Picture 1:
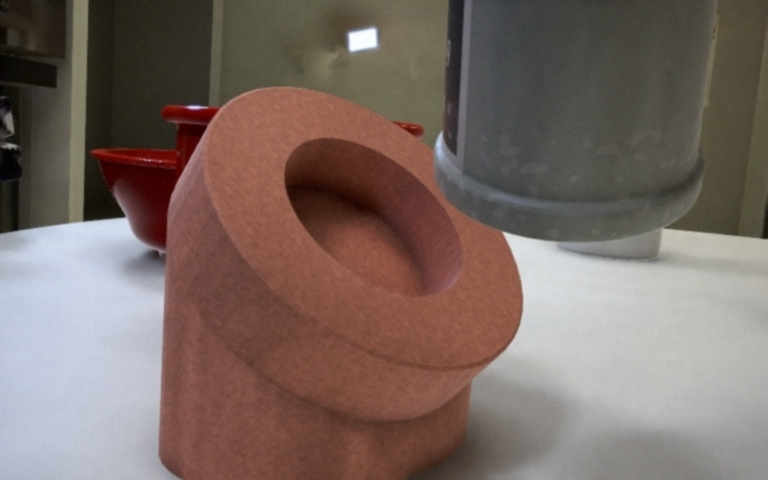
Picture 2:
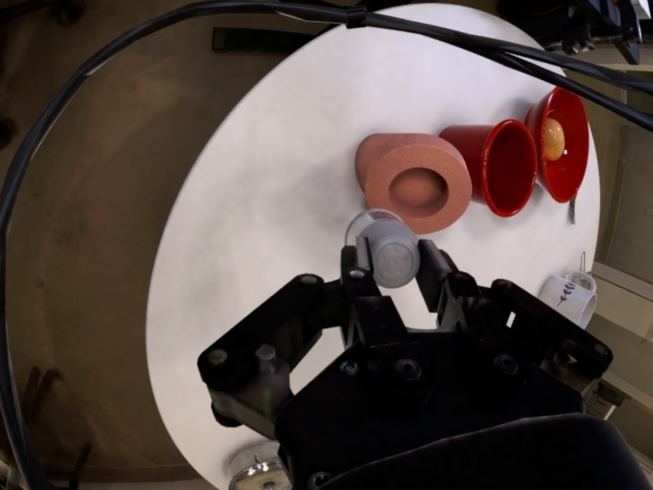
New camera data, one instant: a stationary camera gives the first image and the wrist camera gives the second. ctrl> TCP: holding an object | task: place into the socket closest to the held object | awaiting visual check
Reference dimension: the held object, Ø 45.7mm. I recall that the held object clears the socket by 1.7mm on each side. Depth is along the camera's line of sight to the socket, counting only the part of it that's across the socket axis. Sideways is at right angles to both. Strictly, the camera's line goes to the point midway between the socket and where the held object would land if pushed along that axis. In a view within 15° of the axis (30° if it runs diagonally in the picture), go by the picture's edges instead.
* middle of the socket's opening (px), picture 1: (377, 212)
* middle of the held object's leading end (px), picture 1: (562, 175)
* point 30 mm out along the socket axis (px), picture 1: (450, 120)
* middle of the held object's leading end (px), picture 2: (376, 240)
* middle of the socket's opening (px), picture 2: (418, 194)
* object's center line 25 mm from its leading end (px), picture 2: (381, 246)
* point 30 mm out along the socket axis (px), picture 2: (420, 217)
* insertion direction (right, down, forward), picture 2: [0.18, -0.69, 0.70]
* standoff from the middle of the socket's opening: 46 mm
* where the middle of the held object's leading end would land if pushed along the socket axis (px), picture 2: (380, 202)
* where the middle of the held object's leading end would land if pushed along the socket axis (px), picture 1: (419, 324)
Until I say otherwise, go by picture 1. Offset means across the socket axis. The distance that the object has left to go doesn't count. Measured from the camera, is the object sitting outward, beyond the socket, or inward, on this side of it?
Inward
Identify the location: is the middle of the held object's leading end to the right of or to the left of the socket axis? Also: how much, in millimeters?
24 mm right
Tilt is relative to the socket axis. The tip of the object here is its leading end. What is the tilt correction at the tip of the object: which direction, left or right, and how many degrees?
Left, 34.6°
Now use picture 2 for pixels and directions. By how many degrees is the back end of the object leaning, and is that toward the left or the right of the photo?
11.1°, toward the right.
